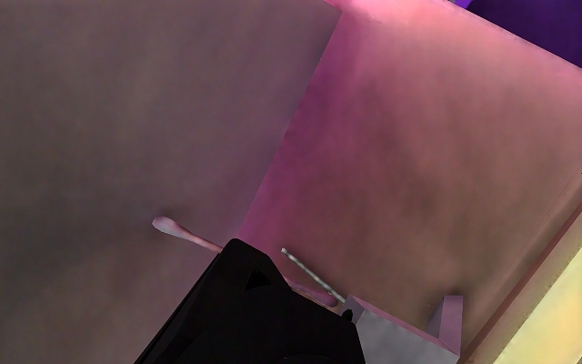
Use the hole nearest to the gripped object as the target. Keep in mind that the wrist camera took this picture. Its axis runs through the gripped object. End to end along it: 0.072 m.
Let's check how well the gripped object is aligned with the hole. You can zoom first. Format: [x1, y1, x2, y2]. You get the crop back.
[250, 240, 370, 360]
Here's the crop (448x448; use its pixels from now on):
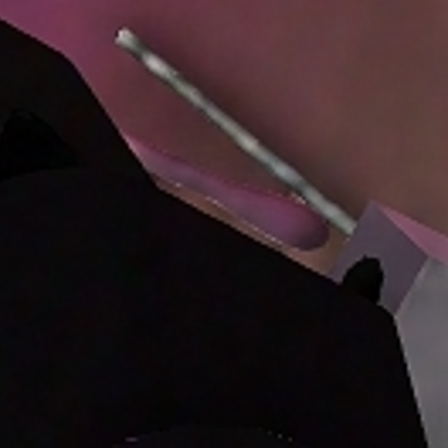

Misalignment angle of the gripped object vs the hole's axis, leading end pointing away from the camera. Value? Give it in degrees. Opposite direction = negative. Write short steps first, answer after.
If it were straight, the gripped object would be seen about 62° from end-on
It's seen about 51° from end-on
Its rear end leans 62 - 51 = 11° nearer to the camera, so its leading end points further from the camera
So: 11

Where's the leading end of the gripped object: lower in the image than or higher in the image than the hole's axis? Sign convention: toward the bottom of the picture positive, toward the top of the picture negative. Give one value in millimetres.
-3.4

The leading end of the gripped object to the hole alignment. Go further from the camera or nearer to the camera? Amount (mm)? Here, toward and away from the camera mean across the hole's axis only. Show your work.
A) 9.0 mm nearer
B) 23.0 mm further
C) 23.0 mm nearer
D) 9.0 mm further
Leading end at (324, 238), hole at (356, 296)
Gap along the axis ≈ 0.4 mm
Pushed straight in, it lands at (328, 240)
Its miss has a component of 48.6 px further from the camera
Scale that way ≈ 5.39 px/mm
Offset = 48.6 / 5.39 = 9.0 mm
So: A

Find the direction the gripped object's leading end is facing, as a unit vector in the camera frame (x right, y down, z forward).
[0.76, 0.44, 0.48]
